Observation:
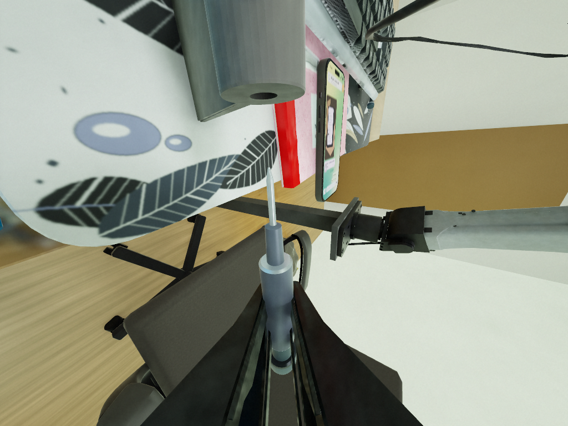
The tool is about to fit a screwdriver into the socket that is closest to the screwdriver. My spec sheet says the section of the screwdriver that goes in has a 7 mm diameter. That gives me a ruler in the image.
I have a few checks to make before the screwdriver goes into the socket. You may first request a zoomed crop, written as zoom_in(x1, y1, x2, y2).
zoom_in(150, 60, 400, 310)
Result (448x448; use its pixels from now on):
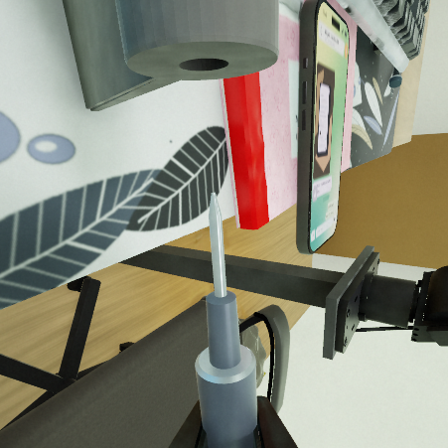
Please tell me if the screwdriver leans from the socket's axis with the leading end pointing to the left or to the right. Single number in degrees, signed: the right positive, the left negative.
0.9
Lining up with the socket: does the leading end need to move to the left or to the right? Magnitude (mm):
0.2 mm right
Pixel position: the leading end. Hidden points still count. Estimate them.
[213, 192]
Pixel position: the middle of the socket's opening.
[203, 65]
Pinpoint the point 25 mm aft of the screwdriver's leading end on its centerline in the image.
[222, 315]
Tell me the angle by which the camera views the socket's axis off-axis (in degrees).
78.0
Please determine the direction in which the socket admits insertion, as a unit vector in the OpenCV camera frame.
[-0.06, -0.92, -0.38]
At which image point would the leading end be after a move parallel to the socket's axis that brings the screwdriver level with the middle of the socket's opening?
[202, 62]
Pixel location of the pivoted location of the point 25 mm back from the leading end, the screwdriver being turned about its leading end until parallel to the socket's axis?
[224, 317]
